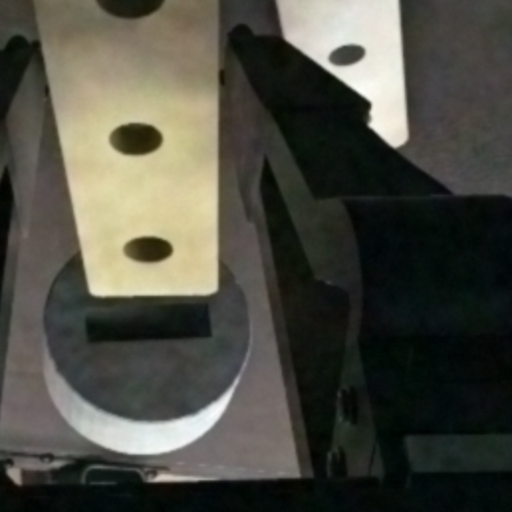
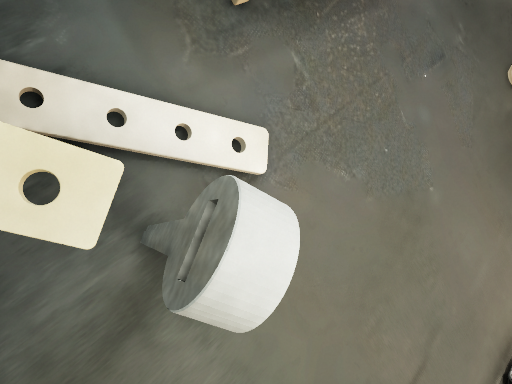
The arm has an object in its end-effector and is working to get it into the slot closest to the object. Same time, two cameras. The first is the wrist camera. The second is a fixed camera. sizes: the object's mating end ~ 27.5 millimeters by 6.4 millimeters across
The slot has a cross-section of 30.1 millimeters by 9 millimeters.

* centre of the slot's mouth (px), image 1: (148, 322)
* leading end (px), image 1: (154, 283)
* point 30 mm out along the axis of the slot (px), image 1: (160, 269)
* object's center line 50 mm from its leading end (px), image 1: (143, 145)
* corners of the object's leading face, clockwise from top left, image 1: (92, 273), (215, 269), (216, 295), (92, 298)
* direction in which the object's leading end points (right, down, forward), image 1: [0.09, 0.55, 0.83]
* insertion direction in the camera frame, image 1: [-0.04, 0.46, 0.89]
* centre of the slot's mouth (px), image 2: (197, 238)
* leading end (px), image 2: (111, 205)
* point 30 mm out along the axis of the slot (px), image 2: (114, 202)
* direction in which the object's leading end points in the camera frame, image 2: [0.88, 0.31, 0.37]
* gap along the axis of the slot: 31 mm
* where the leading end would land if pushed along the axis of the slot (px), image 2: (199, 244)
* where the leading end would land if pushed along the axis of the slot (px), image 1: (142, 337)
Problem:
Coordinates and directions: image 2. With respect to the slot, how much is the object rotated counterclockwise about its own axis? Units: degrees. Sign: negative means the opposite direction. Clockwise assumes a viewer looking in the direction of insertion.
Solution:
-4
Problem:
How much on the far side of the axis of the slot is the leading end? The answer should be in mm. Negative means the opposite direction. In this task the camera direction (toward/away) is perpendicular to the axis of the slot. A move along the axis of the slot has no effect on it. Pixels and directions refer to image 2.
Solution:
-4
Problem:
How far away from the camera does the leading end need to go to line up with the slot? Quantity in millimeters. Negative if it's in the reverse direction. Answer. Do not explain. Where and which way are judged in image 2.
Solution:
+4
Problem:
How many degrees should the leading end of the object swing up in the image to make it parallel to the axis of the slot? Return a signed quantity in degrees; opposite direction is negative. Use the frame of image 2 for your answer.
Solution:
-8
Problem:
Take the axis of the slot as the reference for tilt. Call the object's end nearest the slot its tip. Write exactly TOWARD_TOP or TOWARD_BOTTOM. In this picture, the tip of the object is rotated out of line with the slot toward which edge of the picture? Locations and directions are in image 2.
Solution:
TOWARD_TOP
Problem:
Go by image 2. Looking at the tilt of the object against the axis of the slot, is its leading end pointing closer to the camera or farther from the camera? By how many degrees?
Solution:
closer, 5 deg
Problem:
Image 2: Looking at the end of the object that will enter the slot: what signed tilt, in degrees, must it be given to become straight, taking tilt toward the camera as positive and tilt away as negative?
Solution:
-5°
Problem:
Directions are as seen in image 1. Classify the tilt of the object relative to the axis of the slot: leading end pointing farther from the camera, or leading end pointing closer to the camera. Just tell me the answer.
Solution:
closer
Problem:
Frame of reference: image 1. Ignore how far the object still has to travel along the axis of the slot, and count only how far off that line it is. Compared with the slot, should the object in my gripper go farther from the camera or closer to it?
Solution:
It should go farther from the camera.
